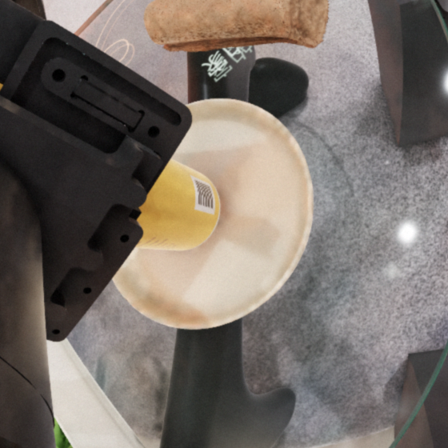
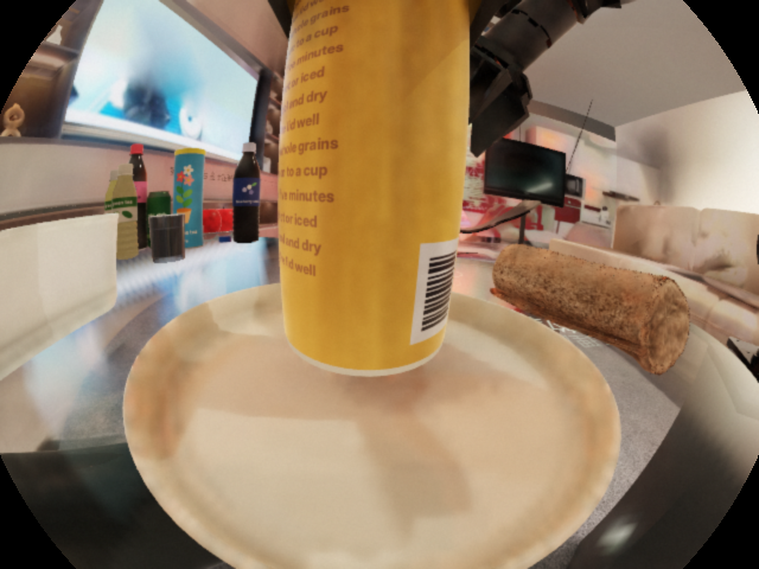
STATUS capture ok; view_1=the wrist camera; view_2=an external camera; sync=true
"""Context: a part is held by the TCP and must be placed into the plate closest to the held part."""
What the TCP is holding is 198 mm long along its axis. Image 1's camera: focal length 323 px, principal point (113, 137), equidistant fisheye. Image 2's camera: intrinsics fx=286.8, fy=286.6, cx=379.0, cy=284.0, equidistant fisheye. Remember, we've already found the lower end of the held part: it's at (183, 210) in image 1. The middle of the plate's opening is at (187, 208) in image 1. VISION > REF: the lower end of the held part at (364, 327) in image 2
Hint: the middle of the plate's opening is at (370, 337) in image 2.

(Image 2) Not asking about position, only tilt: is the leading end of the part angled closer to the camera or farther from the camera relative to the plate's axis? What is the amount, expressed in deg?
5 degrees farther
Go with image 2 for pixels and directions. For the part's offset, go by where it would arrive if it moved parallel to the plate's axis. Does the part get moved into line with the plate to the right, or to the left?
right
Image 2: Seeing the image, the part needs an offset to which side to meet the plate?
The right
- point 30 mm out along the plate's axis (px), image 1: (166, 200)
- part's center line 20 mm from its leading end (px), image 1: (170, 206)
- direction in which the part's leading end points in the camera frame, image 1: [0.66, 0.31, 0.69]
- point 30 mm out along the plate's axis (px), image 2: (374, 267)
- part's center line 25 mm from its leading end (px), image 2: (367, 270)
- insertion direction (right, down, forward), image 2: [-0.06, 0.97, 0.25]
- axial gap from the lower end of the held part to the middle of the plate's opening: 4 mm
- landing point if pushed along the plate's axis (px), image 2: (364, 337)
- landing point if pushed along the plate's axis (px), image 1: (186, 211)
